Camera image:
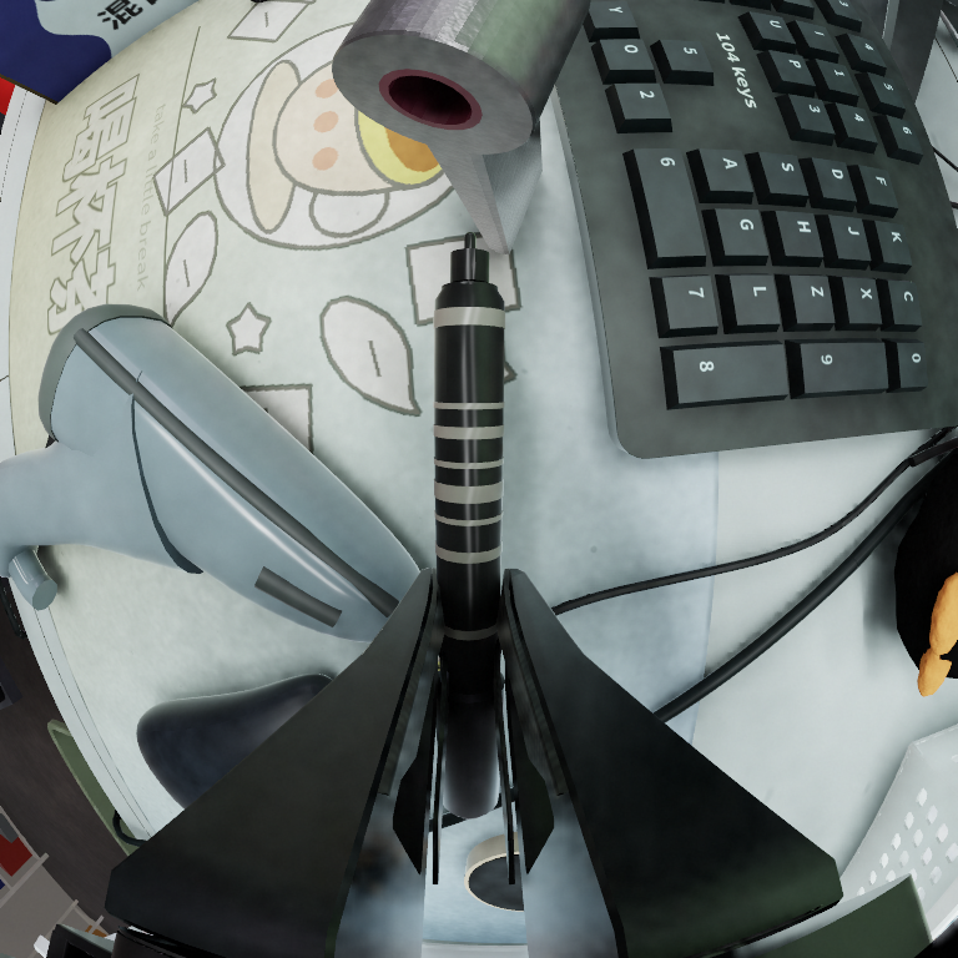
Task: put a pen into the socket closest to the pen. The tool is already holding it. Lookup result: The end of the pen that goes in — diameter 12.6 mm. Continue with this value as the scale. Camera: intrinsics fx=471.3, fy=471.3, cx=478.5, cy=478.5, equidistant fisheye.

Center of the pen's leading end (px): [470, 232]
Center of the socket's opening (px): [429, 101]
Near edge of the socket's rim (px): [435, 79]
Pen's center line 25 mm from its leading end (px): [469, 367]
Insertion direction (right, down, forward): [0.34, -0.92, -0.19]
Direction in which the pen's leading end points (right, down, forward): [0.01, -0.98, -0.21]
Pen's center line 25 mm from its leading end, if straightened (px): [421, 359]
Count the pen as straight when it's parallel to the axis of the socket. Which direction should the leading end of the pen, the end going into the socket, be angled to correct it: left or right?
right
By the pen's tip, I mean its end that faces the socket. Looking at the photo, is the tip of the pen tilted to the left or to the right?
To the left.
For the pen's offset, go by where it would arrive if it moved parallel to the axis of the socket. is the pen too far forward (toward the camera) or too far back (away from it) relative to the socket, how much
too far back, 16.7 mm
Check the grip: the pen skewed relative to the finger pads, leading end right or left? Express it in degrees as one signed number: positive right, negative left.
0
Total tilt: 20 degrees
